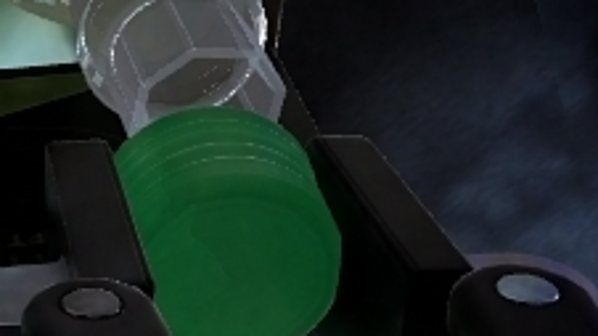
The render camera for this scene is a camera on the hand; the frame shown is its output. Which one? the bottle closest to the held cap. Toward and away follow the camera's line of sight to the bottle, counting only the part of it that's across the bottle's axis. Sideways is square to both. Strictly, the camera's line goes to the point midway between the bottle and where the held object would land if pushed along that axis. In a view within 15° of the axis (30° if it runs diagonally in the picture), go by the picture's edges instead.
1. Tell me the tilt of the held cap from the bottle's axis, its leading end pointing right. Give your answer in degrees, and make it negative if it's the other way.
3

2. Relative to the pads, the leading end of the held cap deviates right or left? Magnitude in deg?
1 degree right

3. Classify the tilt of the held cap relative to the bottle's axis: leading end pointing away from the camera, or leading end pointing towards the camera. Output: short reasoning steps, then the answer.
Leading end at [202, 193]
10 mm back along its center line: [217, 239]
If it were straight, that would be at [225, 246]
The difference has a component of 8.8 px towards the camera
At about 6.64 px/mm, that's 8.8 / 6.64 = 1.3 mm
Its tail end leans asin(1.3 / 10) = 7° that way, so its leading end points away from the camera
So: Away

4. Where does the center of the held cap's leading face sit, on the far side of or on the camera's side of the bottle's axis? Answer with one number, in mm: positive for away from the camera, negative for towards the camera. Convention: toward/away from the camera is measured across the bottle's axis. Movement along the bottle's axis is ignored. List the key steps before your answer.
Leading end at [202, 193], bottle at [206, 113]
Gap along the axis ≈ 12.6 mm
Pushed straight on, it lands at [175, 133]
Its miss has a component of 6.1 px away from the camera
Scale that way ≈ 6.32 px/mm
Offset = 6.1 / 6.32 = 1.0 mm
So: 1.0
